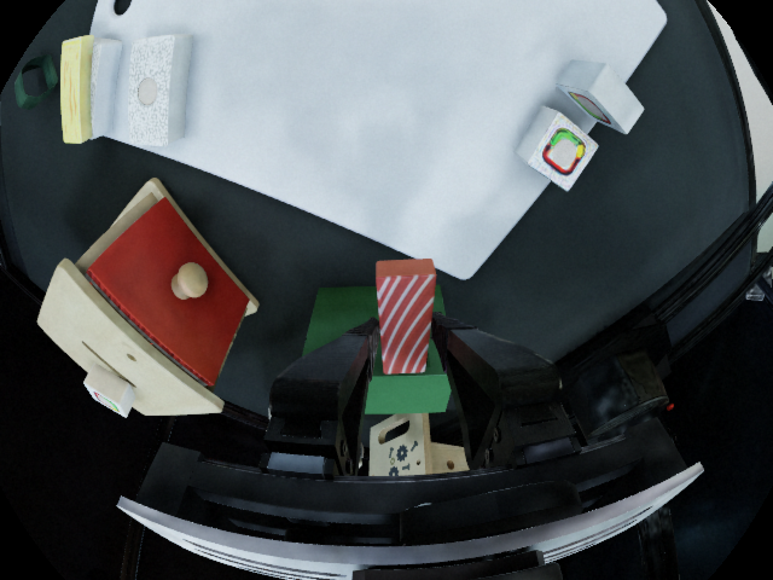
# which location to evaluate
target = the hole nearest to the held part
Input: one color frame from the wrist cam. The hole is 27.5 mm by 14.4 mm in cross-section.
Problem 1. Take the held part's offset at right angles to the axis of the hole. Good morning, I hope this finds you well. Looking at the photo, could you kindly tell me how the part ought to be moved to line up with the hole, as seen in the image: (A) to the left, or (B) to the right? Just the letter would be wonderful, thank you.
B
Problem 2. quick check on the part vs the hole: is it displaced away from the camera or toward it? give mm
toward the camera, 12.9 mm
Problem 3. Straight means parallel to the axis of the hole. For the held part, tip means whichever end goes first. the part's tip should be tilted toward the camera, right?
yes
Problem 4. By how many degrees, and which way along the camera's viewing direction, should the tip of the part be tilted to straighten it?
2° toward the camera
